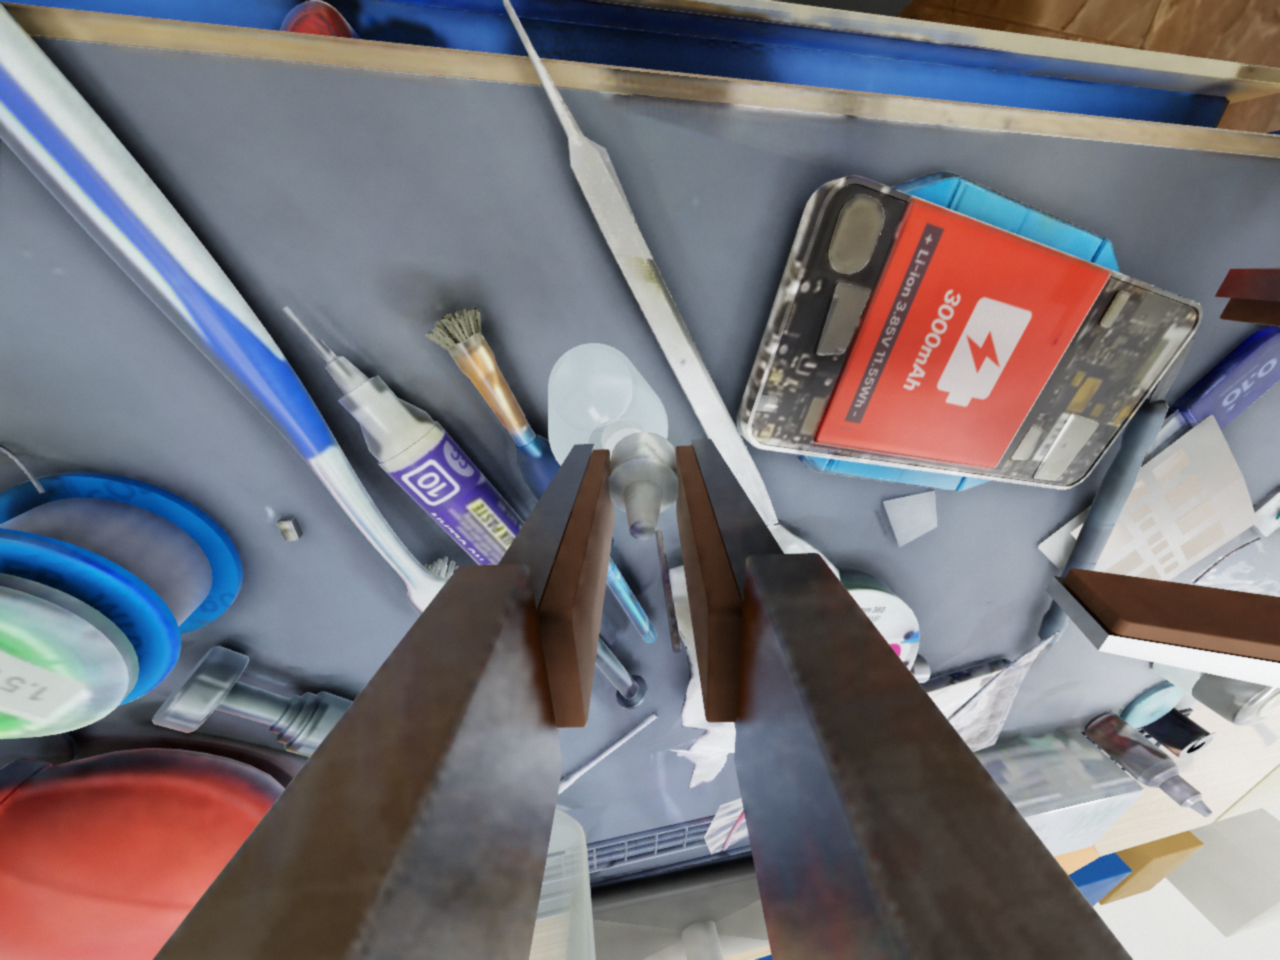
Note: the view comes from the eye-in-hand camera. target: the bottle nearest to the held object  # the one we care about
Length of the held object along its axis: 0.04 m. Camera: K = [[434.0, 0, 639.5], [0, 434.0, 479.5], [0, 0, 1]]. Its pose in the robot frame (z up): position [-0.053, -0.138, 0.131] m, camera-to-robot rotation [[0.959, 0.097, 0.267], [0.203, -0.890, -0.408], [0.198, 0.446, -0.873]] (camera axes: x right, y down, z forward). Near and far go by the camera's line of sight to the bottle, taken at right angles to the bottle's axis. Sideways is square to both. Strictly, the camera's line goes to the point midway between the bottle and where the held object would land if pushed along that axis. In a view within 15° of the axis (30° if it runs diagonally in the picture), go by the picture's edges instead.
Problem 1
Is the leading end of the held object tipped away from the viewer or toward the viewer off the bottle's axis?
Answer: Toward
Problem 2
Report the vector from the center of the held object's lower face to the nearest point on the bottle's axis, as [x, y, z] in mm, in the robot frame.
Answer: [-2.3, -0.1, 0.0]
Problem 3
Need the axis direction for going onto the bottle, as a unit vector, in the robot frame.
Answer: [0.00, 0.00, -1.00]
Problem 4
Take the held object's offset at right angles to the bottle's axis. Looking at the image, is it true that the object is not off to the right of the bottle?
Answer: No
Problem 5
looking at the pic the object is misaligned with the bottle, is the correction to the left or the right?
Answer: to the left
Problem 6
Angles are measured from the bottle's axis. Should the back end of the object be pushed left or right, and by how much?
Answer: Right, 15°
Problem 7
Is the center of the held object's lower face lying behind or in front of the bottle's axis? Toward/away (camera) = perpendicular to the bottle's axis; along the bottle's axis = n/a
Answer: Behind
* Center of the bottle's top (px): (628, 450)
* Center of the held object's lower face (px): (644, 460)
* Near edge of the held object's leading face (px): (630, 433)
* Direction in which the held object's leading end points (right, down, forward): [0.02, -0.59, 0.81]
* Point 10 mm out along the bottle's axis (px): (638, 471)
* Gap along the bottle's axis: 5 mm
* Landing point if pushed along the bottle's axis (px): (639, 451)
